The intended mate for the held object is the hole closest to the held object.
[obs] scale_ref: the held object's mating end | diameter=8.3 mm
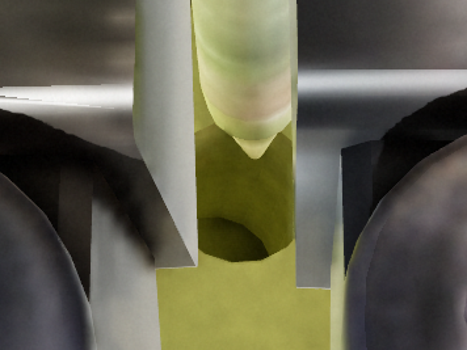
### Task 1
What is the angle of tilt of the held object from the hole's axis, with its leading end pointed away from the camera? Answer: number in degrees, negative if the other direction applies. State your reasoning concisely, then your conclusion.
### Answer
If it were straight, the held object would be seen about 20° from end-on
It's seen about 18° from end-on
Its tail end leans 20 - 18 = 2° toward the camera, so its leading end points away from the camera
=> 2

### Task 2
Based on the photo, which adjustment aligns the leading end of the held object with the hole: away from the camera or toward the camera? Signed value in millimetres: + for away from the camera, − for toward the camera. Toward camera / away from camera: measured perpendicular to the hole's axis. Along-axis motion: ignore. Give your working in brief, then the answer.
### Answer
Leading end at x=255, y=151, hole at x=240, y=189
Gap along the axis ≈ 8.6 mm
Pushed straight in, it lands at x=245, y=182
Its miss has a component of 7.8 px away from the camera
Scale that way ≈ 10.55 px/mm
Offset = 7.8 / 10.55 = 0.7 mm
=> -0.7

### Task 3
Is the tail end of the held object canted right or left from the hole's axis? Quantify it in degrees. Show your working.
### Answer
Leading end at x=255, y=151
30 mm back along its center line: x=250, y=25
If it were straight, that would be at x=297, y=20
The difference has a component of 42.7 px left
At about 13.29 px/mm, that's 42.7 / 13.29 = 3.2 mm
Its tail end leans asin(3.2 / 30) = 6° that way, so its leading end points right
=> left, 6 degrees

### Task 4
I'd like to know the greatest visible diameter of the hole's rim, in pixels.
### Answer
148 px

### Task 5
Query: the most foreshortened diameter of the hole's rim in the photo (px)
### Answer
141 px

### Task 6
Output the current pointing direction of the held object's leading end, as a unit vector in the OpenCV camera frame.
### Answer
[-0.04, 0.50, 0.86]
